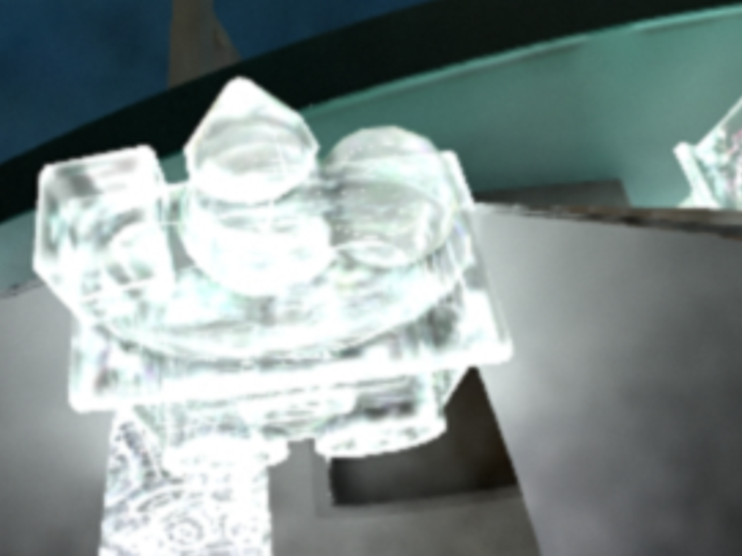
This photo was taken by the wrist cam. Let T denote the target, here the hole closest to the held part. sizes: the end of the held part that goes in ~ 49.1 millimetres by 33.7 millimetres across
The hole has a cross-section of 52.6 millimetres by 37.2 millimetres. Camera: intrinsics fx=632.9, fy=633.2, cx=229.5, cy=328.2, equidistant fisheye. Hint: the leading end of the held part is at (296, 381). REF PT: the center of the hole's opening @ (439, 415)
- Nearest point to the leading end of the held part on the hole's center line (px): (452, 374)
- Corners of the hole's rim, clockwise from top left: (316, 354), (530, 326), (564, 477), (331, 510)
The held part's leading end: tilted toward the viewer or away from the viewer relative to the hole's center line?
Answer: Away
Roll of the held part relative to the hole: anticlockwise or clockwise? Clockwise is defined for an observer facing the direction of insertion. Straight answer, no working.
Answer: Anticlockwise
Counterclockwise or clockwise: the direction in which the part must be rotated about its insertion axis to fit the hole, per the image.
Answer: clockwise
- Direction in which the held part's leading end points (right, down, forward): [0.17, 0.39, 0.90]
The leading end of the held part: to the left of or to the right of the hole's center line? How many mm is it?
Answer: 30 mm left
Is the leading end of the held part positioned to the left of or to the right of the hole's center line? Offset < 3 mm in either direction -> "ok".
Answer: Left
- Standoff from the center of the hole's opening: 24 mm
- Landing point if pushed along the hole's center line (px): (306, 420)
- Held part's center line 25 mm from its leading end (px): (283, 331)
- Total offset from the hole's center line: 30 mm
